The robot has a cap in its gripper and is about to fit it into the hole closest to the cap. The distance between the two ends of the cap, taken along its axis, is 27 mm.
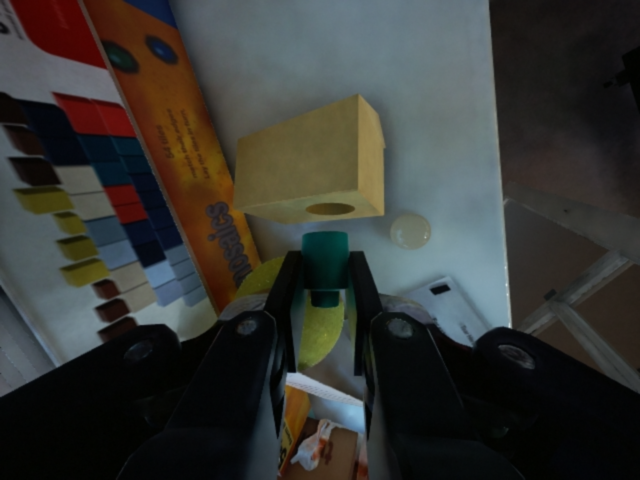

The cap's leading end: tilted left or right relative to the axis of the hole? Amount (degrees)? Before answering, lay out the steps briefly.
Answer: Leading end at [324, 234]
20 mm back along its center line: [324, 286]
If it were straight, that would be at [323, 286]
The difference has a component of 1.1 px right
At about 2.64 px/mm, that's 1.1 / 2.64 = 0.4 mm
Its back end leans asin(0.4 / 20) = 1° that way, so its leading end points left
Answer: 1 deg left
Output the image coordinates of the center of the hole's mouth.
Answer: [329, 209]
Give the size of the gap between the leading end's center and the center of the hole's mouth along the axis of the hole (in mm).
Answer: 10.3
